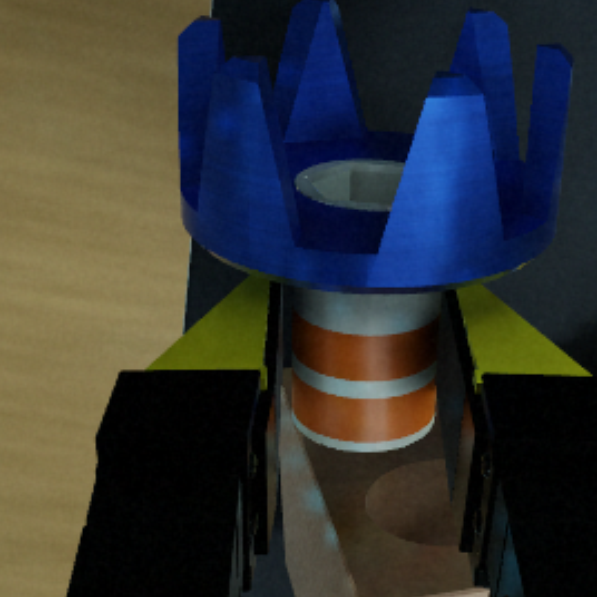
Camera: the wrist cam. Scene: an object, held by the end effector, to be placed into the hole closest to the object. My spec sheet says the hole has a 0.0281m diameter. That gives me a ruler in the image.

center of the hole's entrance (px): [445, 500]
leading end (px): [363, 415]
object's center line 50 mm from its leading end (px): [373, 127]
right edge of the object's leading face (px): [434, 418]
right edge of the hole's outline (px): [525, 499]
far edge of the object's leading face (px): [365, 382]
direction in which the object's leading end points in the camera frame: [-0.05, 0.90, 0.43]
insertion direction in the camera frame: [0.00, 0.91, 0.41]
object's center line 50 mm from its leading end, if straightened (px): [355, 125]
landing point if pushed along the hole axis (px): [365, 506]
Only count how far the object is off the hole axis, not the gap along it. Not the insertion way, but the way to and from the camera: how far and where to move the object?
2 mm farther from the camera
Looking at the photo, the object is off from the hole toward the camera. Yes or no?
Yes
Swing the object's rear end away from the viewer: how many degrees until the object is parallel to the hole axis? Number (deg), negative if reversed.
1
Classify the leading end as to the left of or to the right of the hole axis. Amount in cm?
left, 1.4 cm
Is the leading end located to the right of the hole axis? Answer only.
no
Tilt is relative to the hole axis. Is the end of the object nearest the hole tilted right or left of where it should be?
left
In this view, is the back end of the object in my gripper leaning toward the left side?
No
